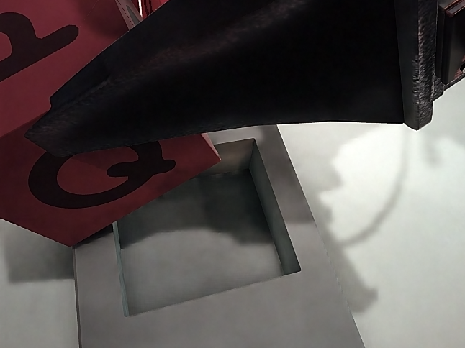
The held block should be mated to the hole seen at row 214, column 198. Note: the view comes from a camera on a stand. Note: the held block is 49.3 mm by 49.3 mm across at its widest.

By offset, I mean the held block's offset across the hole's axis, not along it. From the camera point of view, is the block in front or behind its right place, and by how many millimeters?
Behind, 24 mm
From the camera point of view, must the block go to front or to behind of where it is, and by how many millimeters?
To front, 24 mm
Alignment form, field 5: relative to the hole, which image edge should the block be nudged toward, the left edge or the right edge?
Right edge
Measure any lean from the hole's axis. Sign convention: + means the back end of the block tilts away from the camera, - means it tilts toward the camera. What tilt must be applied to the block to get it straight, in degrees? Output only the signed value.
+5
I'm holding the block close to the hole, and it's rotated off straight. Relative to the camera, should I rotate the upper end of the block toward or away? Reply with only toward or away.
away
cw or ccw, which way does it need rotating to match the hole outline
cw
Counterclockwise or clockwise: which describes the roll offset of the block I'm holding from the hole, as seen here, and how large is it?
Counterclockwise, 9°.
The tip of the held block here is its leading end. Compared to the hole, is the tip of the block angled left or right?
Right.
